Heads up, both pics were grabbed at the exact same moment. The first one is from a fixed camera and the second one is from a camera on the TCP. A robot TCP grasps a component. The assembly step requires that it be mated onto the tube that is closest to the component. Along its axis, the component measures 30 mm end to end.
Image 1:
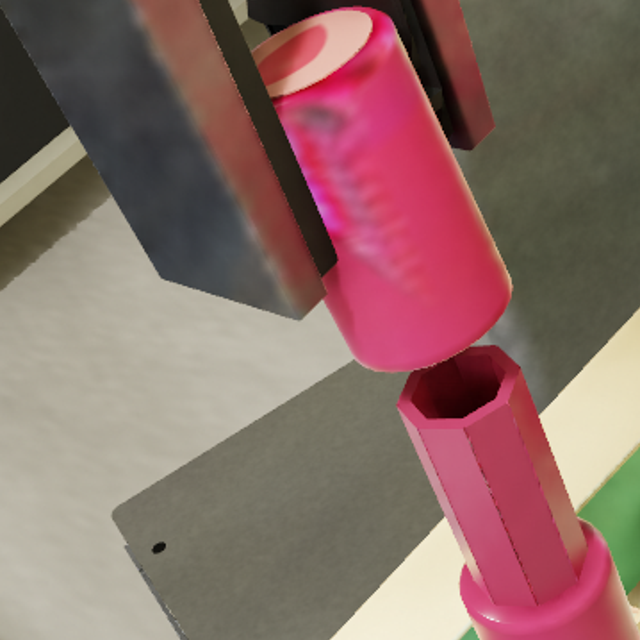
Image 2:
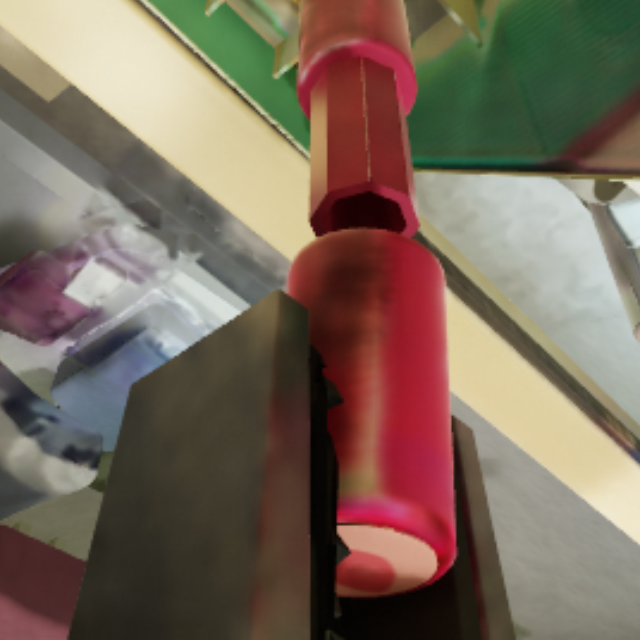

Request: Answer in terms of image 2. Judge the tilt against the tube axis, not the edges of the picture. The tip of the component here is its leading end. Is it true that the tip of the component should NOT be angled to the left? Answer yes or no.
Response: no
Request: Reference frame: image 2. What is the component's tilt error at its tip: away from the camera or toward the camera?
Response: The tip is off by 4° toward the camera.
